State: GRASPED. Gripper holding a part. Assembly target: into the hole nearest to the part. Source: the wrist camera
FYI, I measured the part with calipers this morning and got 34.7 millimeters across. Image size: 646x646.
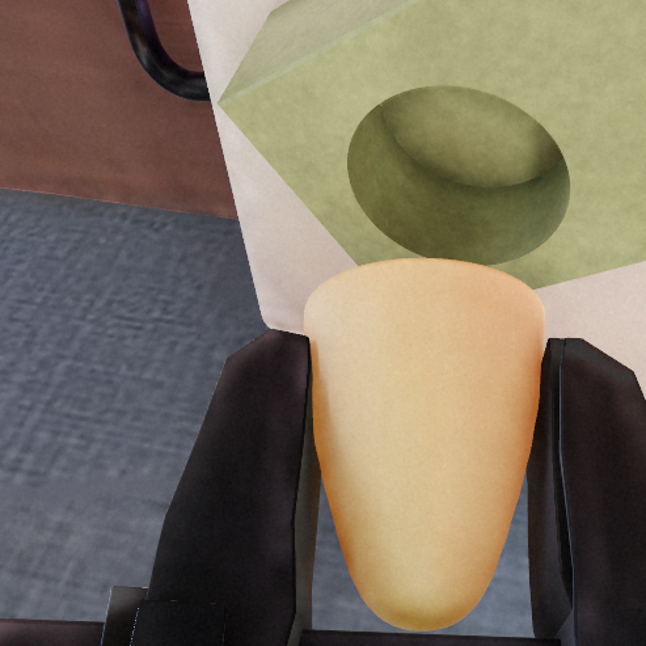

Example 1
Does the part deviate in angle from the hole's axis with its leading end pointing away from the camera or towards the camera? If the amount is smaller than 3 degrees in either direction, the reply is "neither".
Towards
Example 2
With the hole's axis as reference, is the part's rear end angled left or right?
Right
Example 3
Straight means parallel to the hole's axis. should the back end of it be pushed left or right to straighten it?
left
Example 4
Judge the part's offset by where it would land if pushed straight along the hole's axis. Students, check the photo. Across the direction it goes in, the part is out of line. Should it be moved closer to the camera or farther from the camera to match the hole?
Closer
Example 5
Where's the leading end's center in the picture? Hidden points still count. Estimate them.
[423, 315]
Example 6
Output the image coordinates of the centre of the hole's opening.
[455, 185]
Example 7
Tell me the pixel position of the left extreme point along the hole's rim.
[346, 154]
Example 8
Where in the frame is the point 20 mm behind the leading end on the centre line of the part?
[421, 446]
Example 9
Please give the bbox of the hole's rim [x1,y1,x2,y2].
[347, 86, 569, 266]
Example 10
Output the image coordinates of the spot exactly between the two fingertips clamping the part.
[425, 381]
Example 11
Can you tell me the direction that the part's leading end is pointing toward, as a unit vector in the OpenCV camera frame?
[0.02, -0.93, 0.36]
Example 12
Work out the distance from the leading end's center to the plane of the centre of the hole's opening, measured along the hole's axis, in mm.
23.5
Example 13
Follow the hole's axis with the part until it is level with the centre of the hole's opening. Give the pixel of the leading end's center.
[455, 205]
